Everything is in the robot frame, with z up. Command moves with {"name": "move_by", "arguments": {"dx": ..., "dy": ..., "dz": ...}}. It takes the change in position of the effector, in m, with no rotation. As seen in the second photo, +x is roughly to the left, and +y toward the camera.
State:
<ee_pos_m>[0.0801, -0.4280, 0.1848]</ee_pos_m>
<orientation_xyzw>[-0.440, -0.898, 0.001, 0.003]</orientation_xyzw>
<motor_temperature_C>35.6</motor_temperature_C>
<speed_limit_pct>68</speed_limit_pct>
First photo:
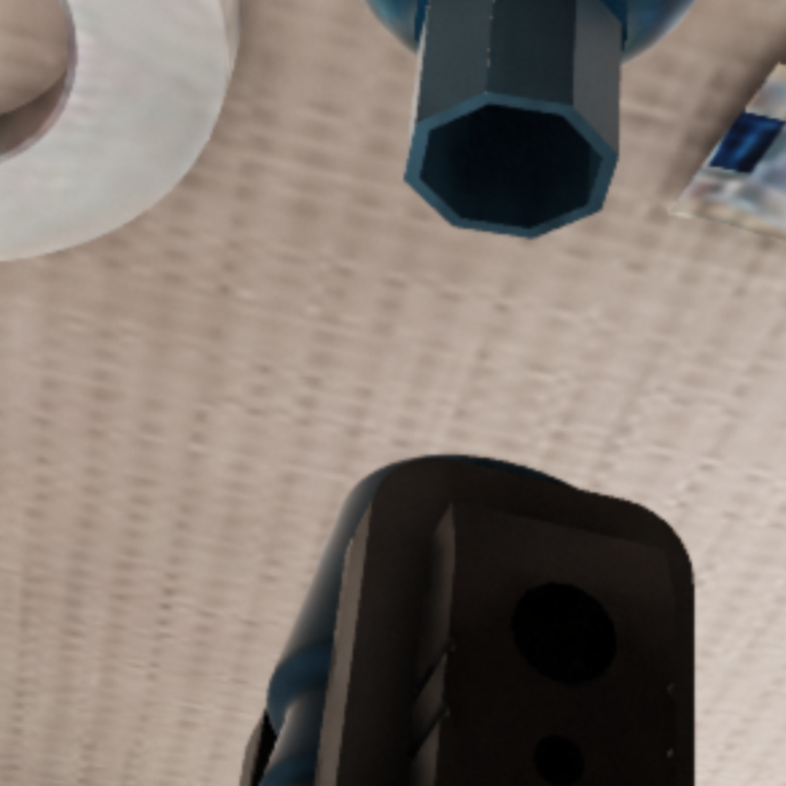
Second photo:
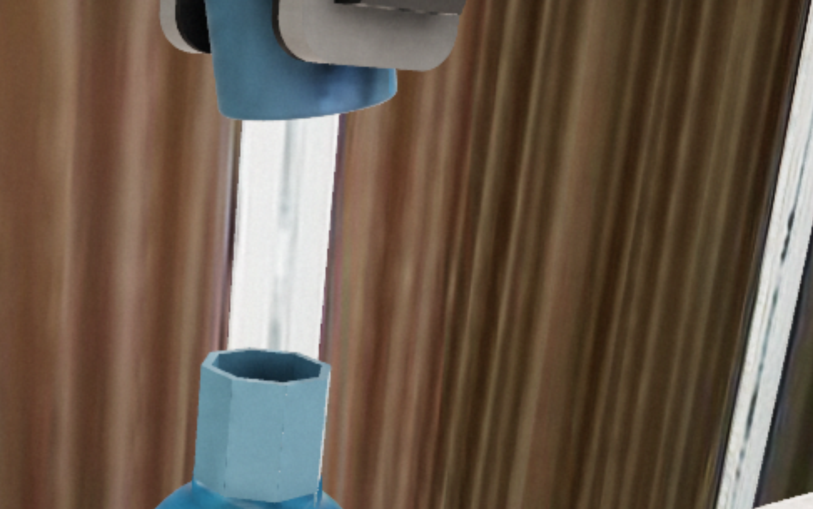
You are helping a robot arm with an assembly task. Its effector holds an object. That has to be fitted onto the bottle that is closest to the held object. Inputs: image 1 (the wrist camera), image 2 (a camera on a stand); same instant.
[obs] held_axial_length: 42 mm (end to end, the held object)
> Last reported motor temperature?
35.6 C
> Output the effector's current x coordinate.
0.0801
